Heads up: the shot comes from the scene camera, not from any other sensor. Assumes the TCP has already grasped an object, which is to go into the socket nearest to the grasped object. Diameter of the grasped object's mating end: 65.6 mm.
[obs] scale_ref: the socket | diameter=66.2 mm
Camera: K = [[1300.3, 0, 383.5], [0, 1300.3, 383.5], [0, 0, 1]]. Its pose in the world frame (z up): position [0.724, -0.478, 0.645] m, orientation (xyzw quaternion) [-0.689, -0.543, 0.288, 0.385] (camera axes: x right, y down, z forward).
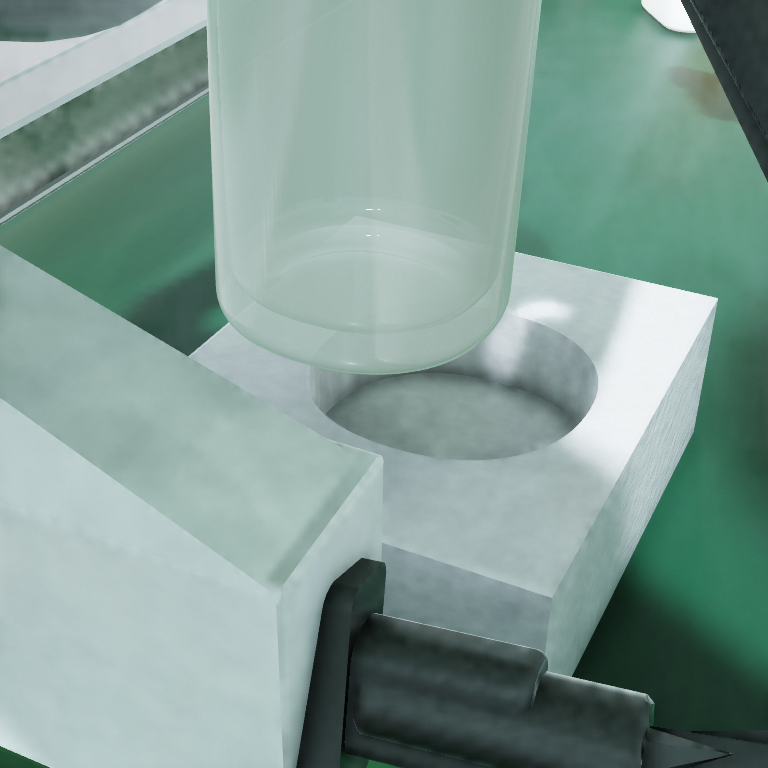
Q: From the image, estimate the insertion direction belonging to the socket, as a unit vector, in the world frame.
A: [0.00, 0.00, -1.00]
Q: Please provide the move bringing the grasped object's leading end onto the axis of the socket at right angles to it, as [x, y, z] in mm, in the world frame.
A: [12.1, 18.6, 0.0]
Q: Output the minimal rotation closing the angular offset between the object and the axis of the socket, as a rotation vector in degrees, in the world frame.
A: [1, -1, 0]
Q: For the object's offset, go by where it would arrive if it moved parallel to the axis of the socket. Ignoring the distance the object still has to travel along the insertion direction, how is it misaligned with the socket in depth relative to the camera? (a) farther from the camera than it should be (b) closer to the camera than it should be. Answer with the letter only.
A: a
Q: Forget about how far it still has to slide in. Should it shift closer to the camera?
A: Yes
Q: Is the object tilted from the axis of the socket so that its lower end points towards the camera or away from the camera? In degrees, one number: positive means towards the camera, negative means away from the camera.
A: -1
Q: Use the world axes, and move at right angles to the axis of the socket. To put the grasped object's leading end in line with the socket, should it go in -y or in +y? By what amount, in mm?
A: +y, 19 mm
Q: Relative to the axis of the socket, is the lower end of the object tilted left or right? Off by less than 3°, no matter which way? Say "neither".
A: neither
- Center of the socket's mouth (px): (452, 374)
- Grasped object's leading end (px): (363, 302)
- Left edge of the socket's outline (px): (306, 368)
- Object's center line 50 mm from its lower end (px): (371, 95)
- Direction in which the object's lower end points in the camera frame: [-0.04, 0.84, 0.55]
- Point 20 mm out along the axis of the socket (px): (457, 298)
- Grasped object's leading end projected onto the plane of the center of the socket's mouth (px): (363, 356)
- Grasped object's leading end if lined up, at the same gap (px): (456, 319)
